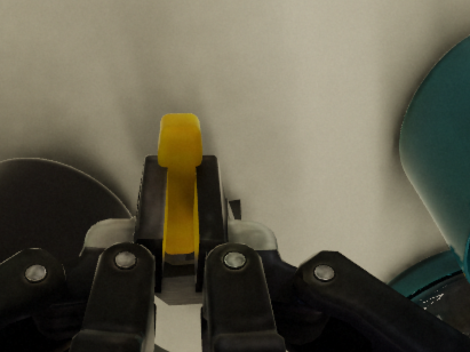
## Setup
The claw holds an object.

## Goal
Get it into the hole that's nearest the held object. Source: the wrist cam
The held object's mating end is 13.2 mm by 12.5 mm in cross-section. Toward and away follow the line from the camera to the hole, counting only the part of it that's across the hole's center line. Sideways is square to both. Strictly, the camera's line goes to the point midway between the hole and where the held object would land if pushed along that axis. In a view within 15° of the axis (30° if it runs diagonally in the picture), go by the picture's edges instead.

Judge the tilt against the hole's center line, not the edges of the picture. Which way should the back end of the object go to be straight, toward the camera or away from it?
Toward the camera, by 10°.

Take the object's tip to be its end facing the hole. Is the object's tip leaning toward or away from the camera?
It's leaning toward the camera.

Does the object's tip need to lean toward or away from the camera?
It needs to lean away from the camera.

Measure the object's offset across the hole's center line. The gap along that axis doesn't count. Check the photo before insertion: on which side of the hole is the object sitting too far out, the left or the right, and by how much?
The left, 3.1 mm

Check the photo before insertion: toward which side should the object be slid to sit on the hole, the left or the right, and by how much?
The right, 3.1 mm

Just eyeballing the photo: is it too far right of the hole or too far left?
It's too far left.

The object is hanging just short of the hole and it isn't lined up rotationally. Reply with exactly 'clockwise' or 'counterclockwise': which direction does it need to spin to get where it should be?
clockwise

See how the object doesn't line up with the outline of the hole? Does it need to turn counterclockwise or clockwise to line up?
clockwise

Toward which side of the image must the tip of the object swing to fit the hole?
Right
